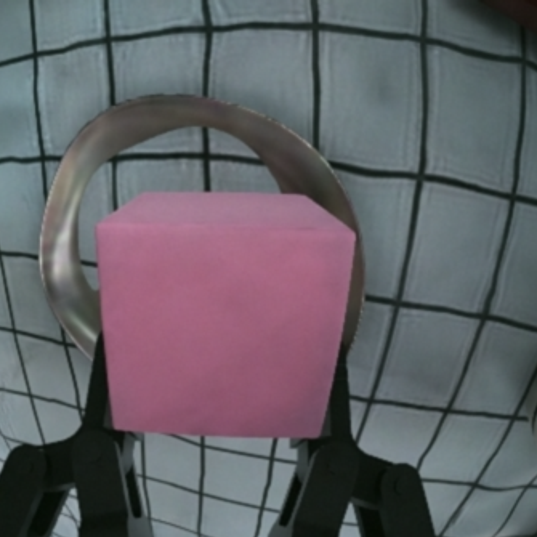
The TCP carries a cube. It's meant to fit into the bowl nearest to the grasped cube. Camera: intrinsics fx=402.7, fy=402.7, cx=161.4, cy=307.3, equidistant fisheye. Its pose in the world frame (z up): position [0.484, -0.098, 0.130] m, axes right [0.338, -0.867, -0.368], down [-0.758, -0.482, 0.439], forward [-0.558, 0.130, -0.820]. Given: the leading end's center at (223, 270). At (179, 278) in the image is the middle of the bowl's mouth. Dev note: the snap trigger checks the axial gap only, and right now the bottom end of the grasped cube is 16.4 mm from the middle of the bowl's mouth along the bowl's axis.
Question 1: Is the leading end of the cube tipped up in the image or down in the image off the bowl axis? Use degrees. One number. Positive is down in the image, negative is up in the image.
5

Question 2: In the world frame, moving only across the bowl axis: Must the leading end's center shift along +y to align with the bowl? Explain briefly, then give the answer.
Move right ≈ -20.2 mm, along [0.36, -0.93, 0.00]
Move down in the image ≈ 13.1 mm, along [-0.93, -0.36, 0.00]
y: -20.2 × -0.93 + 13.1 × -0.36 = 14.1 mm
Answer: Yes

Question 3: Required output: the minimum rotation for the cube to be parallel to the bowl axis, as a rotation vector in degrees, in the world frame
[-10, -9, 0]

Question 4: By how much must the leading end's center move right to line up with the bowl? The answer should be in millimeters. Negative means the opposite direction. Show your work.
Leading end at (223, 270), bowl at (179, 278)
Gap along the axis ≈ 16.4 mm
Pushed straight in, it lands at (233, 253)
Its miss has a component of 53.2 px right
Scale that way ≈ 2.64 px/mm
Offset = 53.2 / 2.64 = 20.2 mm
Answer: -20.2

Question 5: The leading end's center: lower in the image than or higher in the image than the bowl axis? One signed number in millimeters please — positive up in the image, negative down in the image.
13.1

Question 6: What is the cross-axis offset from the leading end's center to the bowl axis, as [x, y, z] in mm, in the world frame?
[-19.5, 14.0, 0.0]

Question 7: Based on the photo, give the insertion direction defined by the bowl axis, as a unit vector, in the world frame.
[0.00, 0.00, -1.00]

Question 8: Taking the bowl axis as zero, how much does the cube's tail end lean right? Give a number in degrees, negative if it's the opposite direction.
13

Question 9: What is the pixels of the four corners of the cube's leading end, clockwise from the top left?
(141, 191), (306, 194), (293, 342), (148, 337)

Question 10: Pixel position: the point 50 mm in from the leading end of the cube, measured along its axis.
(221, 344)

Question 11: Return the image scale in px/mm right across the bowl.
2.5

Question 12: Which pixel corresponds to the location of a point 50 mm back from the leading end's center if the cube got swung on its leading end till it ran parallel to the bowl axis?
(167, 354)

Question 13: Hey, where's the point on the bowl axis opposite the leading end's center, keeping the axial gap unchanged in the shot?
(164, 296)
